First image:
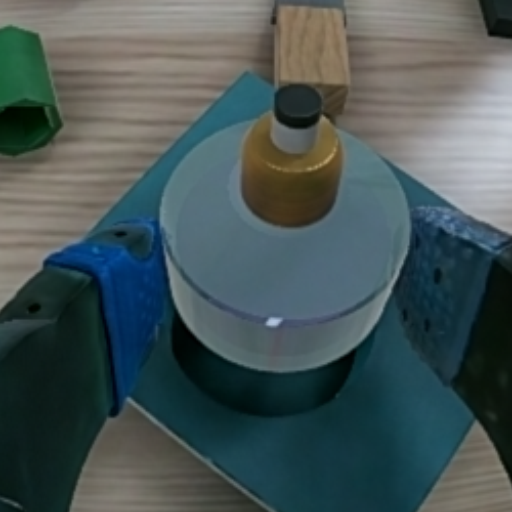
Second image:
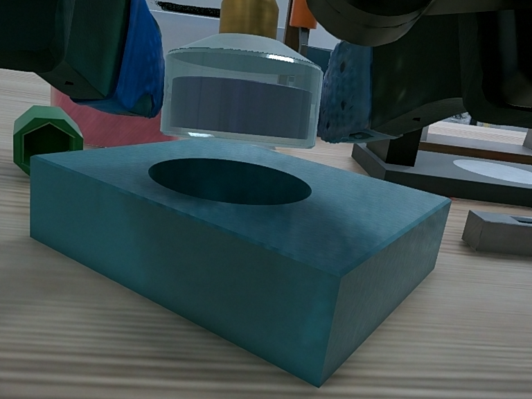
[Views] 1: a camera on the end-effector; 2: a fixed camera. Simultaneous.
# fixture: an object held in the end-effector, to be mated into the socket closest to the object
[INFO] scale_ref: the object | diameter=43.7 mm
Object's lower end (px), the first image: (279, 271)
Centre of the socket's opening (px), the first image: (271, 310)
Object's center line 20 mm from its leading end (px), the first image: (286, 213)
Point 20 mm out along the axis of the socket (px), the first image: (281, 279)
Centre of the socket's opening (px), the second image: (231, 178)
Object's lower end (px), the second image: (238, 141)
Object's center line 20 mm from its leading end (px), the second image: (244, 69)
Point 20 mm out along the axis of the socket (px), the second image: (240, 106)
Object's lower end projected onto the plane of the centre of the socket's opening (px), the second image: (234, 173)
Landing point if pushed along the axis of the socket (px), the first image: (275, 286)
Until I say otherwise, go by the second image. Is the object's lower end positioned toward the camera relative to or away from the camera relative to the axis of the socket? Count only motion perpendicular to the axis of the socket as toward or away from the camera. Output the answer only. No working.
Away
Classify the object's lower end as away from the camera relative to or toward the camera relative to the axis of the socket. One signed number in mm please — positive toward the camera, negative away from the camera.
-5.5
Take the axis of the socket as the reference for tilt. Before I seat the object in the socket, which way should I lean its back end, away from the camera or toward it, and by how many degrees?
Toward the camera, by 9.4 degrees.
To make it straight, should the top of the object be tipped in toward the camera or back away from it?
It should be tipped 9.4 degrees in toward the camera.
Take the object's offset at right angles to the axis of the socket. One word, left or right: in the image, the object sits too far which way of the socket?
right
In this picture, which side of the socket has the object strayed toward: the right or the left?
It has strayed toward the right.
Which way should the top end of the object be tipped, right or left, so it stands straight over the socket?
It should be tipped right.
